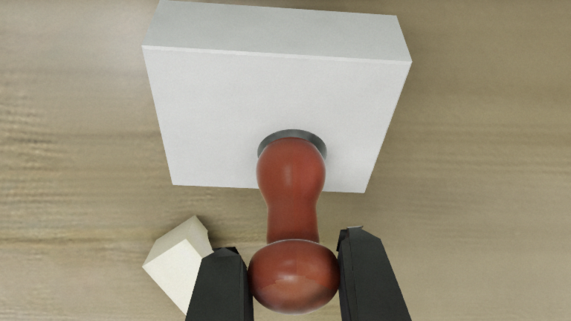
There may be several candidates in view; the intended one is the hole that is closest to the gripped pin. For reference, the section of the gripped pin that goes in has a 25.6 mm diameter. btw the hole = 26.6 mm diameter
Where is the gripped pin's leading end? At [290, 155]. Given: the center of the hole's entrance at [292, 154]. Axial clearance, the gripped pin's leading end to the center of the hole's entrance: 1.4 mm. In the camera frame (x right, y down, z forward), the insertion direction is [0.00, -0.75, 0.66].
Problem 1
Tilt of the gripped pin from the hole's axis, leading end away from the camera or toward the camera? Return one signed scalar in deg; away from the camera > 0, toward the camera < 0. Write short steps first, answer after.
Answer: If it were straight, the gripped pin would be seen about 48° from end-on
It's seen about 49° from end-on
Its tail end leans 49 - 48 = 1° away from the camera, so its leading end points toward the camera
So: -1
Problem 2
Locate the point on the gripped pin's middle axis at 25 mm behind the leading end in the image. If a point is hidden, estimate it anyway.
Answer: [291, 212]
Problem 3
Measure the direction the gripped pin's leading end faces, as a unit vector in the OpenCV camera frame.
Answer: [-0.01, -0.77, 0.64]
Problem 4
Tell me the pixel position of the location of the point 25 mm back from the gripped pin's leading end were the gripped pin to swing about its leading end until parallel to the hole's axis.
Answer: [291, 211]
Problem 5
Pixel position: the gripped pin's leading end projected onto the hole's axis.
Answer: [292, 156]
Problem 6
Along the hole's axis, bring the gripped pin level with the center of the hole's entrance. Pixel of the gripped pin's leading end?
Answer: [290, 153]
